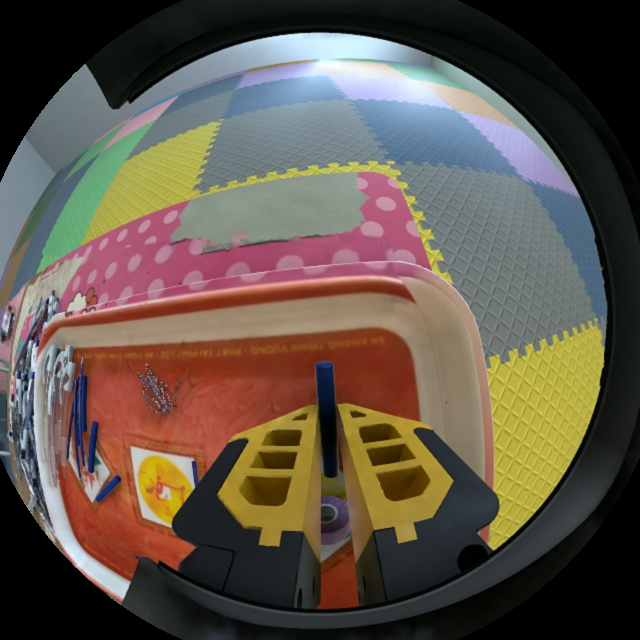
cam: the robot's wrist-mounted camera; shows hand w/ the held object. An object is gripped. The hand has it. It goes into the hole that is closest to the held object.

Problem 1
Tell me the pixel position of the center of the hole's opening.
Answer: (325, 513)
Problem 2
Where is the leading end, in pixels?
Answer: (331, 473)
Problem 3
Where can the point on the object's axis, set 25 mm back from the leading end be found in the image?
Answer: (328, 431)
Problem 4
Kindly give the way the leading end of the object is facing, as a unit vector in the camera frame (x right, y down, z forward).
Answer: [0.06, 0.98, 0.17]
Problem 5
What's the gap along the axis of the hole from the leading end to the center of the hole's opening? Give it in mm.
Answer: 20.9 mm
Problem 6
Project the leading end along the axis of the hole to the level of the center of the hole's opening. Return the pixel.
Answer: (333, 498)
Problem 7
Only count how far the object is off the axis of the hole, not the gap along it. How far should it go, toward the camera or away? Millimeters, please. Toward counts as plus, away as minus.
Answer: +9.2 mm
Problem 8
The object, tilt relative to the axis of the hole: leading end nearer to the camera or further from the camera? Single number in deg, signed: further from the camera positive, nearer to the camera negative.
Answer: -2.7
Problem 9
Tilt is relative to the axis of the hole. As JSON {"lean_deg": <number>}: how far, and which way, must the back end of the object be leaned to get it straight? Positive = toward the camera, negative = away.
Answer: {"lean_deg": 2.7}
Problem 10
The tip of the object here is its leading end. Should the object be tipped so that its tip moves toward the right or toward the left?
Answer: Its tip should move toward the right.
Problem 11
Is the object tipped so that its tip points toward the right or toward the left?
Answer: Its tip points toward the left.
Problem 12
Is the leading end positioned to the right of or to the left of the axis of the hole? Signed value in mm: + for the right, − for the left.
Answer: 5.2
